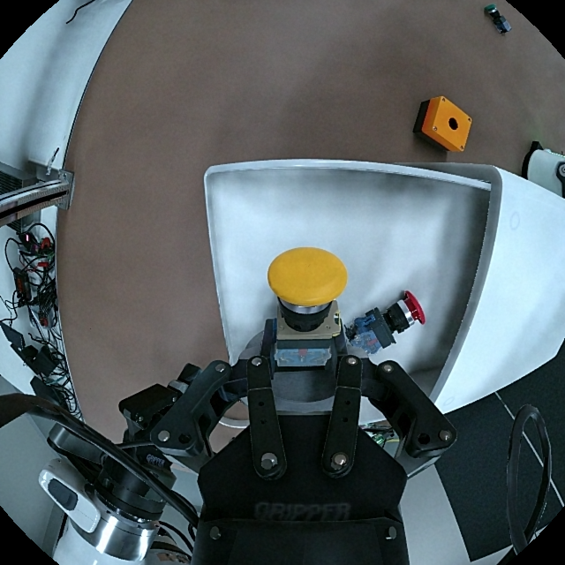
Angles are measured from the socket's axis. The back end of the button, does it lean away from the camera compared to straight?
No
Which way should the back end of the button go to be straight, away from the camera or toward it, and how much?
Away from the camera, 18 degrees.
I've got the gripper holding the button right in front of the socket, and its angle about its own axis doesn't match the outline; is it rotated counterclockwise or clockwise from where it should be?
It's rotated 4° clockwise from where it should be.
